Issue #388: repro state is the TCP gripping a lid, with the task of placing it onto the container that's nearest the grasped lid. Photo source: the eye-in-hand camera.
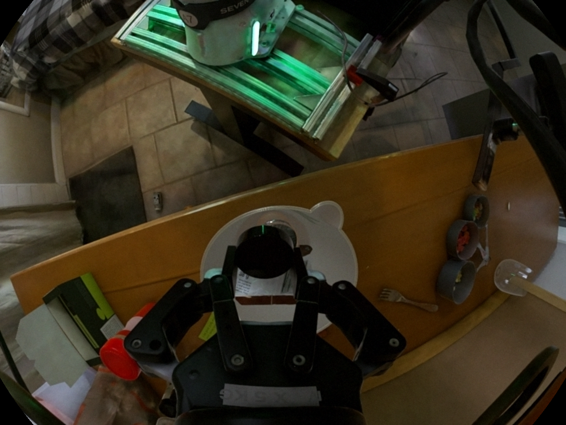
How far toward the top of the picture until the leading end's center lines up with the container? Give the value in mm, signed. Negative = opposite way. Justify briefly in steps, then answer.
Leading end at (264, 248), container at (277, 241)
Gap along the axis ≈ 44.8 mm
Pushed straight on, it lands at (263, 236)
Its miss has a component of 5.7 px toward the top of the picture
Scale that way ≈ 1.0 px/mm
Offset = 5.7 / 1.0 = 5.7 mm
=> -5.7
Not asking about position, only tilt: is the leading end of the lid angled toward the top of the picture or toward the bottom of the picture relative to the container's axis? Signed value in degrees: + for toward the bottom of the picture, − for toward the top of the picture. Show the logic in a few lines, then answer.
Leading end at (264, 248)
10 mm back along its center line: (264, 257)
If it were straight, that would be at (264, 252)
The difference has a component of 5.5 px toward the bottom of the picture
At about 1.29 px/mm, that's 5.5 / 1.29 = 4.3 mm
Its rear end leans asin(4.3 / 10) = 25° that way, so its leading end points toward the top of the picture
=> -25
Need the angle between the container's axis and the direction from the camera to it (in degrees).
14 degrees
